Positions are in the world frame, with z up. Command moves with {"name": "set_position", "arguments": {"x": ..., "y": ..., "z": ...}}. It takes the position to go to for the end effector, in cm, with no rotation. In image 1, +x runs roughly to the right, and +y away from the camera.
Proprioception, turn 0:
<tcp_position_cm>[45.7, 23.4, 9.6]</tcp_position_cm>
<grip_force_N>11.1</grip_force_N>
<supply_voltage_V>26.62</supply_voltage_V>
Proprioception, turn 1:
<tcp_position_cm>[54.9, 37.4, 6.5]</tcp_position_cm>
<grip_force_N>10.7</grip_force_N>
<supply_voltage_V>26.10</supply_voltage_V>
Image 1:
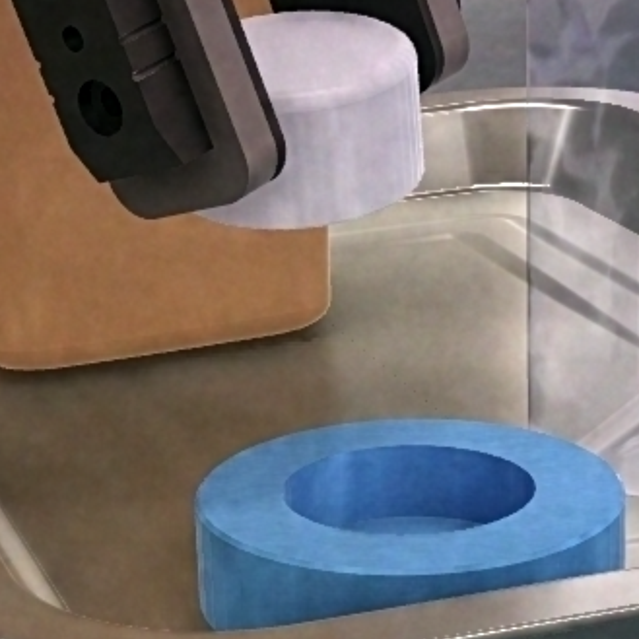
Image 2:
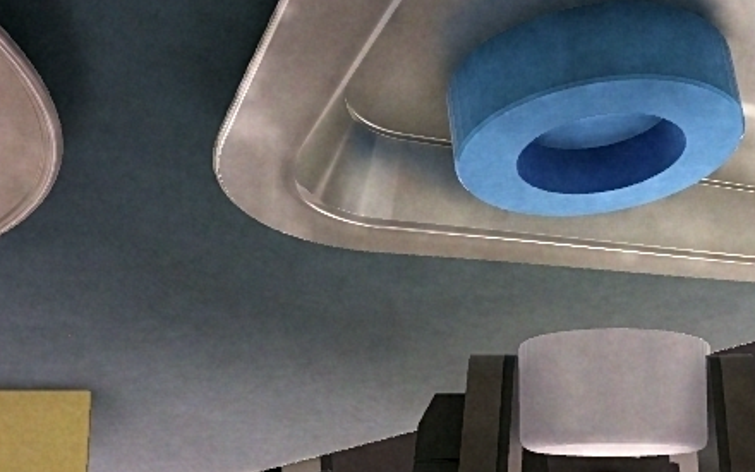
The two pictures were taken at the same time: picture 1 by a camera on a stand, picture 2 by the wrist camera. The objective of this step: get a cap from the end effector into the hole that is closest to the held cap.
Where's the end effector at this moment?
[54.9, 37.4, 6.5]
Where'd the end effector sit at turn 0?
[45.7, 23.4, 9.6]
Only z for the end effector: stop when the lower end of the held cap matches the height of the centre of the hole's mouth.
{"name": "set_position", "arguments": {"x": 54.9, "y": 37.4, "z": 2.7}}
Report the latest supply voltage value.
26.10 V
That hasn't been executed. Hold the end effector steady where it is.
{"name": "set_position", "arguments": {"x": 54.9, "y": 37.4, "z": 6.5}}
